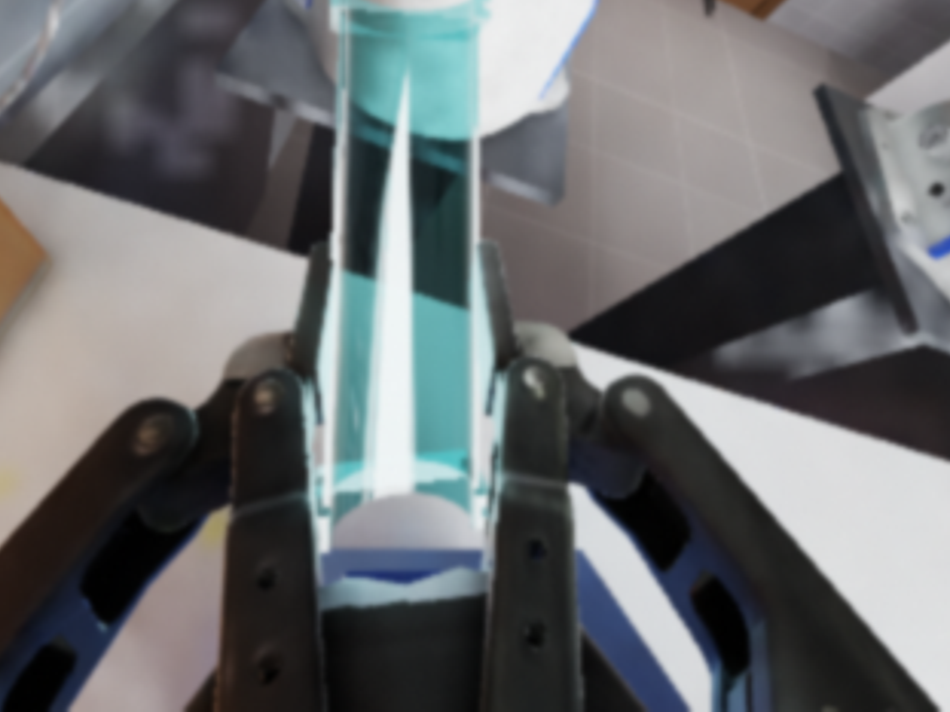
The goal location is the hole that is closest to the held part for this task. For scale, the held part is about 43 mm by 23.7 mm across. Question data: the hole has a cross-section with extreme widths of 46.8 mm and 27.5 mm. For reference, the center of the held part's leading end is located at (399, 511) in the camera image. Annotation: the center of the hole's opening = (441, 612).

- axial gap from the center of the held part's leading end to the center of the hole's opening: 18.9 mm
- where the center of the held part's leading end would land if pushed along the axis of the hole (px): (383, 590)
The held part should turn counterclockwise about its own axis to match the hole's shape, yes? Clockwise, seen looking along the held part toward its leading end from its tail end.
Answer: yes
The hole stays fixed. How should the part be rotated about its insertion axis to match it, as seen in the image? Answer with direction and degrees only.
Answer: counterclockwise 4 degrees
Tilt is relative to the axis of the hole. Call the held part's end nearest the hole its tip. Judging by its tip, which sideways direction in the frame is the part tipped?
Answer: Right
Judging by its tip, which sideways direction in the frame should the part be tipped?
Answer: Left
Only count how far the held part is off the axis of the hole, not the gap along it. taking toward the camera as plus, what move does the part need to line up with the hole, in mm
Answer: +2.4 mm
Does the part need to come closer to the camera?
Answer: Yes.
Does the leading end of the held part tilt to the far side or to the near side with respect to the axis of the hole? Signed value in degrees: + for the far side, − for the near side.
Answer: 0
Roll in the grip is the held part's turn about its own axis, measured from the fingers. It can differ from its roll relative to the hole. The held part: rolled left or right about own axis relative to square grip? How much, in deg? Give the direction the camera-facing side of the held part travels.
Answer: 6° right
